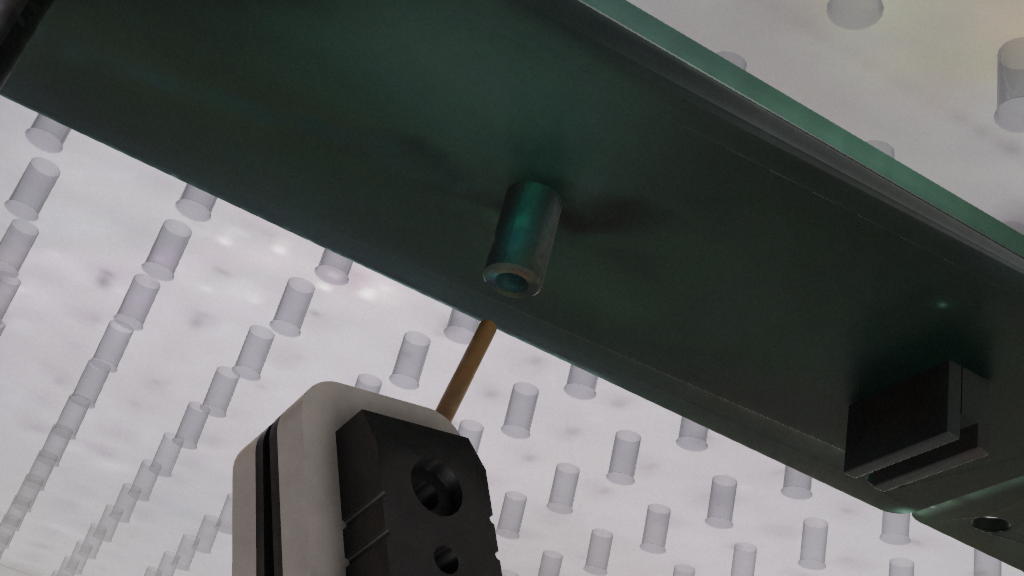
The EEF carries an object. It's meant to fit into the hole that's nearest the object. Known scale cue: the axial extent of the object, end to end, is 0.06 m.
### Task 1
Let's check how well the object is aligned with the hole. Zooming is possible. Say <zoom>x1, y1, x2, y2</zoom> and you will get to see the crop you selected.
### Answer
<zoom>330, 210, 640, 520</zoom>
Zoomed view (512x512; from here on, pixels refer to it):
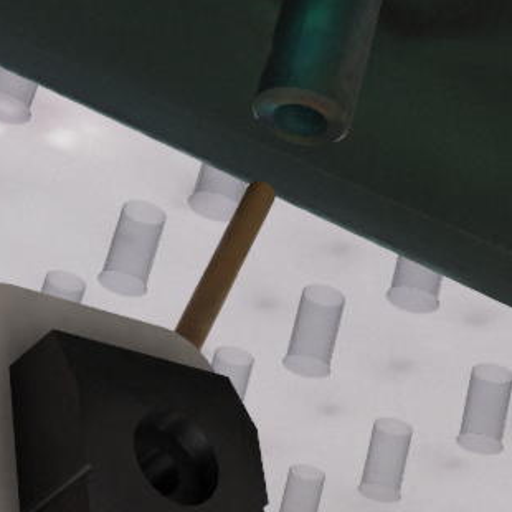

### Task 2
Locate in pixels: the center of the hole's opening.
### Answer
(300, 120)

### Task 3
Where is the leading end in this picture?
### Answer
(262, 191)

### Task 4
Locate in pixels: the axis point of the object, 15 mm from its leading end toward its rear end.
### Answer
(206, 301)

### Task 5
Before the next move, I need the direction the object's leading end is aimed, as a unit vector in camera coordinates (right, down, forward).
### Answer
[0.27, -0.54, 0.79]

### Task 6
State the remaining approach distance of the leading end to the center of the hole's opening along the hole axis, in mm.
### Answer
1.6 mm

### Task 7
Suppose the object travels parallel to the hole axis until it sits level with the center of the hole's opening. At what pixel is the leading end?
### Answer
(266, 175)

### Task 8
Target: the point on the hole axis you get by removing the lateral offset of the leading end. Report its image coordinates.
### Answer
(295, 136)

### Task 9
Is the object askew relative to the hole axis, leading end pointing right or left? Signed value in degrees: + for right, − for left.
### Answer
7

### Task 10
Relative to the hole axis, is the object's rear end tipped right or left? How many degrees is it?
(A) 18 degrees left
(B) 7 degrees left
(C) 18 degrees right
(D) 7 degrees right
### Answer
B

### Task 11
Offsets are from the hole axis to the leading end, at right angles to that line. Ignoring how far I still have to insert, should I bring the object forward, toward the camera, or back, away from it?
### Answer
I should bring it forward.

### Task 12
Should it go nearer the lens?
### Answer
Yes

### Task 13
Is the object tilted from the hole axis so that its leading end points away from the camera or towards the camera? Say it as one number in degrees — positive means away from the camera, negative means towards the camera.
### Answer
21
